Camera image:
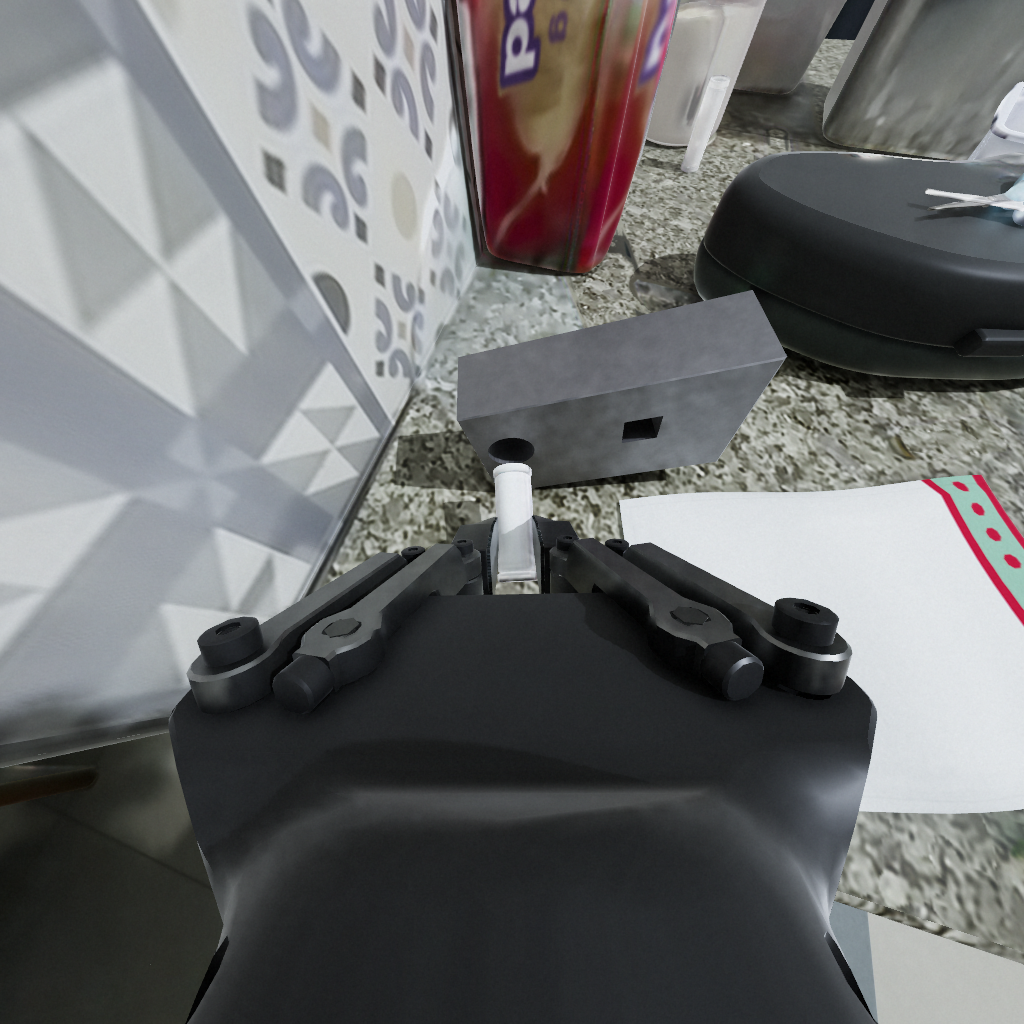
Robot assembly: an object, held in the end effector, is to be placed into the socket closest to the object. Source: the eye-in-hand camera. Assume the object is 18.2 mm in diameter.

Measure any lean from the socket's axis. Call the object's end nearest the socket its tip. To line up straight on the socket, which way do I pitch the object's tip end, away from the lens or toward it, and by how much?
Away from the lens, 10.2°

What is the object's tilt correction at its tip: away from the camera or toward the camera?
The tip needs 10.2° away from the camera.
